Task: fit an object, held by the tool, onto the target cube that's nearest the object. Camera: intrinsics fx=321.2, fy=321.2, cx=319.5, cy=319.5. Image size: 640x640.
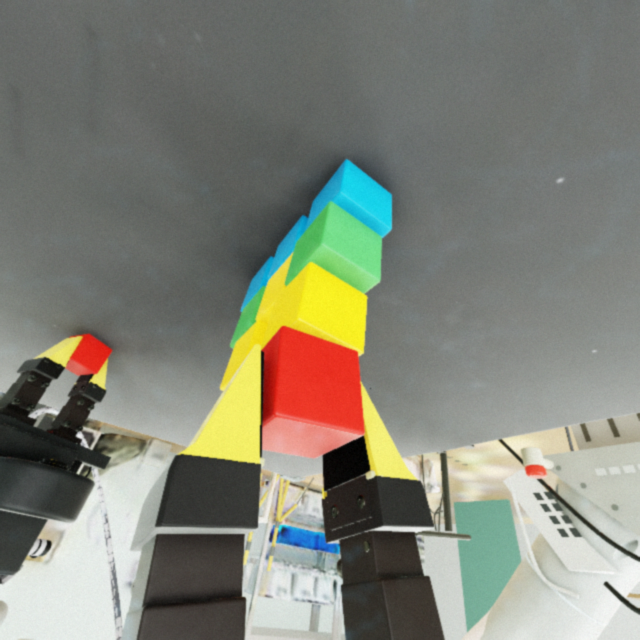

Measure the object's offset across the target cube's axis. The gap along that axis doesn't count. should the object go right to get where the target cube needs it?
yes
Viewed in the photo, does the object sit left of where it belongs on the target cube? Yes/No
Yes
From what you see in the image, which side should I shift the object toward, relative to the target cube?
The right
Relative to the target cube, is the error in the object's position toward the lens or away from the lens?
Toward the lens
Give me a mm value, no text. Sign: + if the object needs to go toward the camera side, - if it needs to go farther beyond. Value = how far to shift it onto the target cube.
-5
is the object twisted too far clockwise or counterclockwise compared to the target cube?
counterclockwise
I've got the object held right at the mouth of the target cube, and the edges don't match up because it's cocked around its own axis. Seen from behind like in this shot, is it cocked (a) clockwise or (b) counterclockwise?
b
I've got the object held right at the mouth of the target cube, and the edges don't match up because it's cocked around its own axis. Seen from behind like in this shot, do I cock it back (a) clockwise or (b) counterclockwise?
a
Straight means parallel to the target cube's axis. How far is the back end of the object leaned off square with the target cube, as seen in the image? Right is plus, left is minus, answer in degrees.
8°
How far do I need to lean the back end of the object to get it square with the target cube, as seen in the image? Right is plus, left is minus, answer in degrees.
-8°
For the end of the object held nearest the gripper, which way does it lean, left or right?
right
